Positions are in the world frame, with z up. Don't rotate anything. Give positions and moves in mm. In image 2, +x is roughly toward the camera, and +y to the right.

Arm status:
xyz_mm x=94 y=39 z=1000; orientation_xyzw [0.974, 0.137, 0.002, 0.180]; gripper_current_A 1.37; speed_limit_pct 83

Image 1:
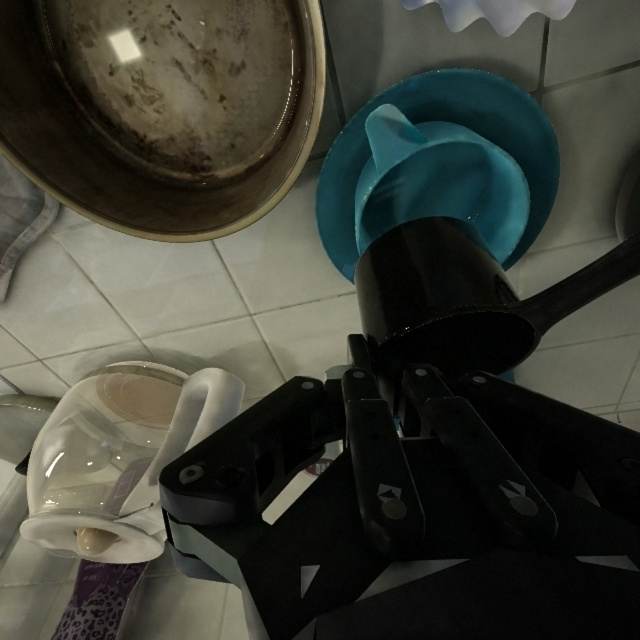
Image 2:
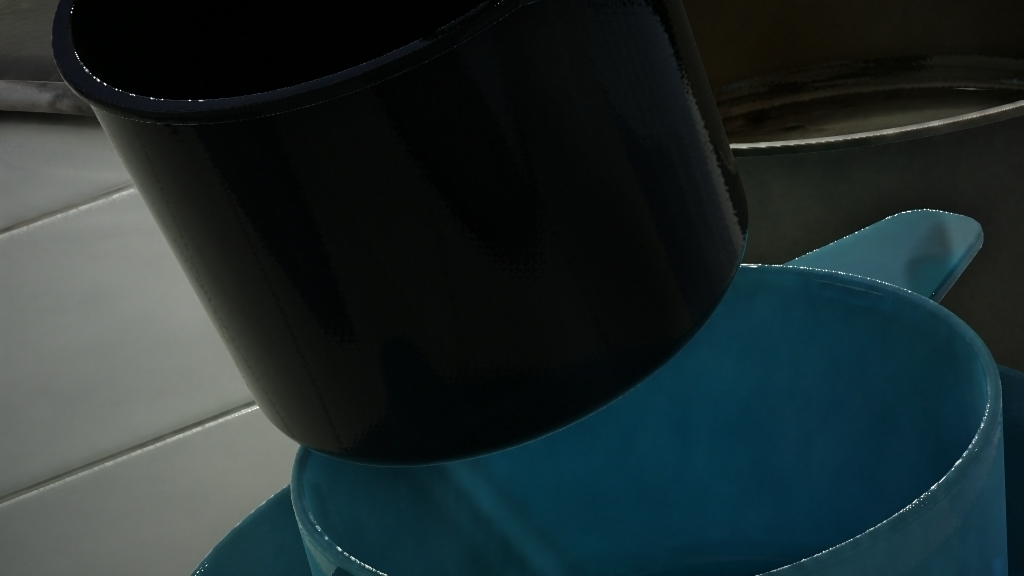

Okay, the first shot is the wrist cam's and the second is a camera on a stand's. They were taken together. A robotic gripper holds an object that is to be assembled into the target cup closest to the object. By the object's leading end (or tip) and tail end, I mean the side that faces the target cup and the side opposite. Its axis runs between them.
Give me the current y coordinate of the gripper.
39 mm
